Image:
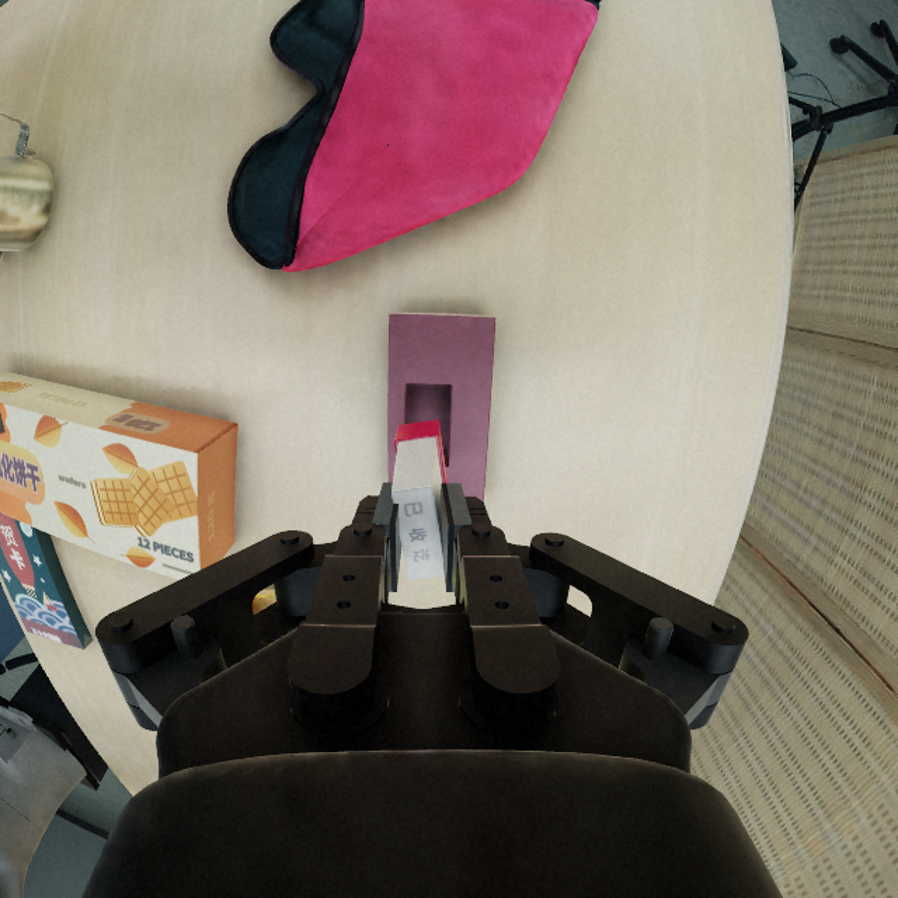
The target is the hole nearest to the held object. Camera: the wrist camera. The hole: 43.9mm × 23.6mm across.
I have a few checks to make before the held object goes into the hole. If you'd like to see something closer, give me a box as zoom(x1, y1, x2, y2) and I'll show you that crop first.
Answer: zoom(350, 320, 580, 550)
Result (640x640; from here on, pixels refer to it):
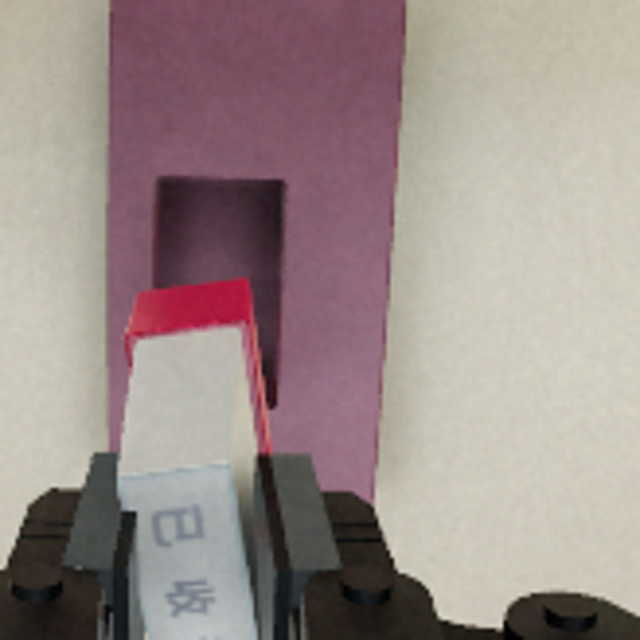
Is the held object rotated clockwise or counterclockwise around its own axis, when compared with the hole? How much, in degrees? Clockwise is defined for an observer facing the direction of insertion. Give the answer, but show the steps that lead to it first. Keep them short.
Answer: Across its leading end, its midline runs from (154, 405) to (264, 391)
Matched to the hole, that would run from (153, 396) to (264, 400)
So it's rolled about 9° counterclockwise
=> Counterclockwise, 9°
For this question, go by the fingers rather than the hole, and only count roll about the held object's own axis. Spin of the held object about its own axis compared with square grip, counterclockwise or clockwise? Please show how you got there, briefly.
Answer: Across its leading end, its midline runs from (154, 405) to (264, 391)
Square in the fingers, that would run from (153, 397) to (264, 399)
So it's rolled about 9° counterclockwise
=> Counterclockwise
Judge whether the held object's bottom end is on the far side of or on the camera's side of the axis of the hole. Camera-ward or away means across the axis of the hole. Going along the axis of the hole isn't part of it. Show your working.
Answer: Leading end at (209, 398), hole at (217, 296)
Gap along the axis ≈ 33.3 mm
Pushed straight in, it lands at (213, 333)
Its miss has a component of 37.5 px away from the camera
Scale that way ≈ 5.21 px/mm
Offset = 37.5 / 5.21 = 7.2 mm
=> Far side
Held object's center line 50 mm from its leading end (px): (199, 541)
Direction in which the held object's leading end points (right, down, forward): [-0.03, -0.32, 0.95]
